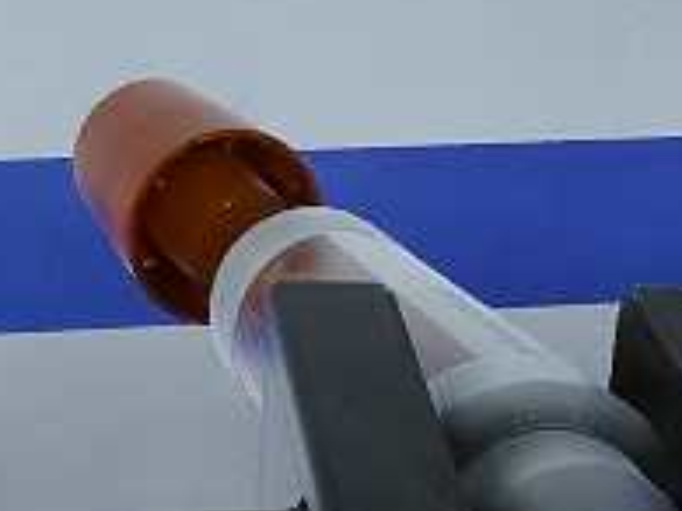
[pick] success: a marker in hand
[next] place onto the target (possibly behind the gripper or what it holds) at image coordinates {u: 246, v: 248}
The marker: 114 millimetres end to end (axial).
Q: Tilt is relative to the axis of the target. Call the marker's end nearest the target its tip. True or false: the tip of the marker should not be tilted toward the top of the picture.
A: False
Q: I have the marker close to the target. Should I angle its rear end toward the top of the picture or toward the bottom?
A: Bottom
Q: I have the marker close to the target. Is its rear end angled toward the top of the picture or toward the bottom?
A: Top
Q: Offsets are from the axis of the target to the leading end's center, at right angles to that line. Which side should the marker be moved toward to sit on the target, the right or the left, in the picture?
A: left
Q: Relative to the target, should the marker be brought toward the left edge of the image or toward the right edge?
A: It should be brought toward the left edge.
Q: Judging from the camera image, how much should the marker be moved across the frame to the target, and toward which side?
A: 4.4 mm toward the left
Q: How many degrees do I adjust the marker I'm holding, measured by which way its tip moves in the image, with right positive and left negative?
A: -12°
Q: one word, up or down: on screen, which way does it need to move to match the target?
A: up
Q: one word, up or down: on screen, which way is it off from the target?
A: down
